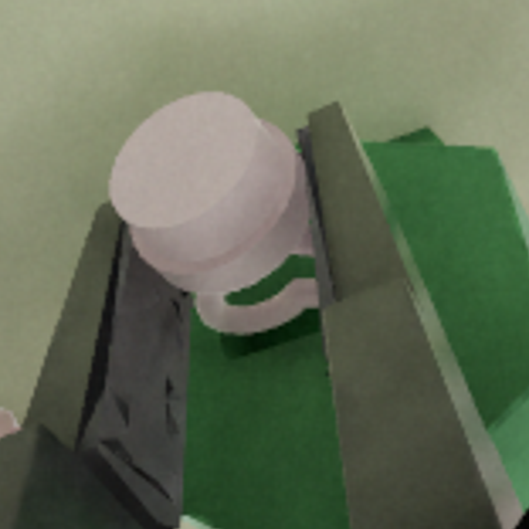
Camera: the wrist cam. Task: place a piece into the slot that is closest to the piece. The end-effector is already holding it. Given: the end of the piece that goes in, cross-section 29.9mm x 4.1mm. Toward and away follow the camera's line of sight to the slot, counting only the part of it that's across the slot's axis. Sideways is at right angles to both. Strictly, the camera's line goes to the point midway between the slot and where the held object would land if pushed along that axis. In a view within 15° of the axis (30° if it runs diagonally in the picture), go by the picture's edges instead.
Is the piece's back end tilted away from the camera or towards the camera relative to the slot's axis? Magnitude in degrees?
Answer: Towards, 5.4°

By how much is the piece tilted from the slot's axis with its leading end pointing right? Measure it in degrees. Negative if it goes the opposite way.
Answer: -0.9

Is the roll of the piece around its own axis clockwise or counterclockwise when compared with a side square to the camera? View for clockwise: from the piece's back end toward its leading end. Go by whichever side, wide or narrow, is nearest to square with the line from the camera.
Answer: Clockwise

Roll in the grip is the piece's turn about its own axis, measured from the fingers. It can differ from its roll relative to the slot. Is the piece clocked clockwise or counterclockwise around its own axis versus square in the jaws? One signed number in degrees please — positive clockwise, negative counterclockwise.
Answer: 6.0

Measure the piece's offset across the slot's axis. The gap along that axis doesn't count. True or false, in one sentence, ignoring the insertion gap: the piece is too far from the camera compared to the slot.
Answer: False, it is not too far from the camera.

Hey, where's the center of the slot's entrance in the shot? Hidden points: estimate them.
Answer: (316, 308)

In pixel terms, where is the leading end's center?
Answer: (314, 309)

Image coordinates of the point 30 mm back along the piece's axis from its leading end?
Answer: (220, 200)

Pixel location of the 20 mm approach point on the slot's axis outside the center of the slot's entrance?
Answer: (251, 237)

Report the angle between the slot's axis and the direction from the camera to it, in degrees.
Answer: 39.9°

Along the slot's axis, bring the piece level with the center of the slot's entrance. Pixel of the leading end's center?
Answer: (321, 317)
